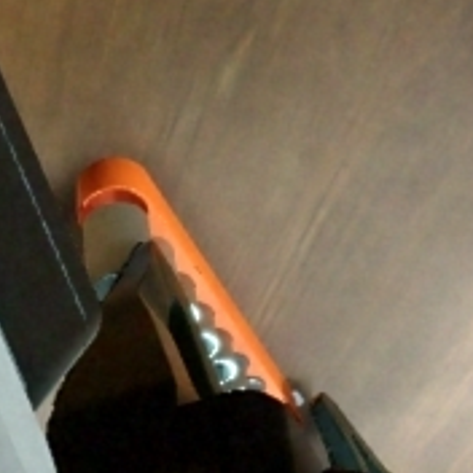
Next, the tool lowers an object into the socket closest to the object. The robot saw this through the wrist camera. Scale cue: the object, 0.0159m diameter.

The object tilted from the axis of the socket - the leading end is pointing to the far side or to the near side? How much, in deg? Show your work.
If it were straight, the object would be seen about 43° from end-on
It's seen about 49° from end-on
Its back end leans 49 - 43 = 6° to the far side, so its leading end points to the near side
Answer: Near side, 6 degrees
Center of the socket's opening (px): [115, 214]
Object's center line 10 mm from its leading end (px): [119, 255]
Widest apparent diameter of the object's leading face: 66 px
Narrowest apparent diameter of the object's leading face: 43 px
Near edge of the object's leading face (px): [113, 200]
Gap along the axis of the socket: 2.8 mm
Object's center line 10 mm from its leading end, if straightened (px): [118, 252]
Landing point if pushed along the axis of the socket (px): [115, 214]
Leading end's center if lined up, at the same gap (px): [115, 222]
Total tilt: 6 degrees
